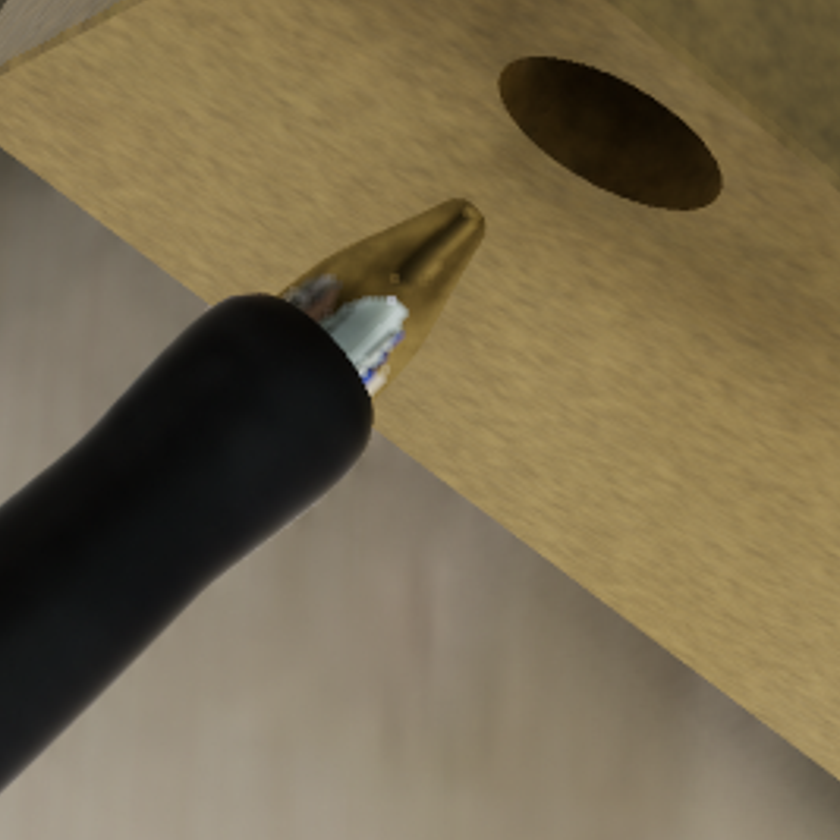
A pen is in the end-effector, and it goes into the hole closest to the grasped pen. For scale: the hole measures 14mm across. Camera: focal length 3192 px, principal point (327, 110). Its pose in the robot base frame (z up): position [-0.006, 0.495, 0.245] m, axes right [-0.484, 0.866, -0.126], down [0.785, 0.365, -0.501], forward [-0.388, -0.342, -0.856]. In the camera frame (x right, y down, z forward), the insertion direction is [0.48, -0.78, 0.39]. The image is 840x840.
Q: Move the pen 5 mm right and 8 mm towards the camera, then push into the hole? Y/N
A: No. Swing the pen's tail end 15 degrees right and 6 degrees away from the camera, pivoting on its leading end. Then make that move, and push it straight in.

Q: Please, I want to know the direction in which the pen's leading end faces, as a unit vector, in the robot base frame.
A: [-0.96, 0.22, -0.18]

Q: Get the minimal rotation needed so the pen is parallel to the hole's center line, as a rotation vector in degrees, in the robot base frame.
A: [0, 11, 13]

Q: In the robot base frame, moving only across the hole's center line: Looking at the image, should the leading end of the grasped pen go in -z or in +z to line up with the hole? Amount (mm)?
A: +z, 6 mm
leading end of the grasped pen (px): (470, 215)
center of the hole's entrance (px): (609, 135)
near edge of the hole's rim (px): (637, 88)
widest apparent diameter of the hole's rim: 250 px
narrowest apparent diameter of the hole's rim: 105 px
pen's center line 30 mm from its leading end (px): (105, 549)
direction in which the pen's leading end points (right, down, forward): [0.67, -0.58, 0.45]
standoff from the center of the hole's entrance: 5 mm
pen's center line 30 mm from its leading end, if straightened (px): (212, 655)
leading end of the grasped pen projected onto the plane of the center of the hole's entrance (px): (512, 143)
